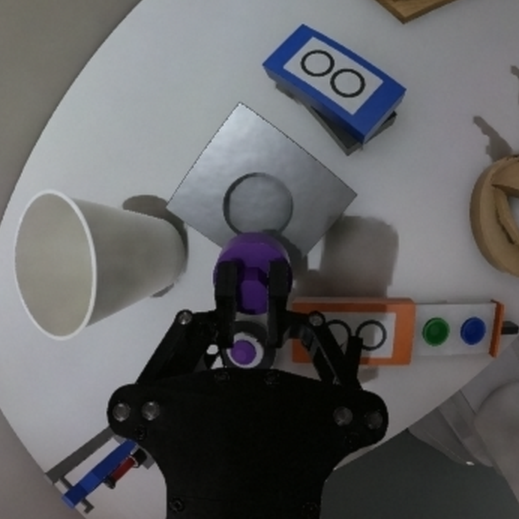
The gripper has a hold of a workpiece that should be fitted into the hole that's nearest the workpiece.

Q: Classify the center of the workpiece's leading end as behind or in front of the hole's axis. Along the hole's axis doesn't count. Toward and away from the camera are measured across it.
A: Behind
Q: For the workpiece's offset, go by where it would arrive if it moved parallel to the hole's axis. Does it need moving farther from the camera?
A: No.
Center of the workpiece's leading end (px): [253, 266]
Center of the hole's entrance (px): [257, 207]
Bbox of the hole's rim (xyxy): [222, 172, 293, 241]
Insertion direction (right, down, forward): [0.02, -0.39, 0.92]
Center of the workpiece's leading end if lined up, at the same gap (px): [256, 217]
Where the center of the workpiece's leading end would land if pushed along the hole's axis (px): [254, 250]
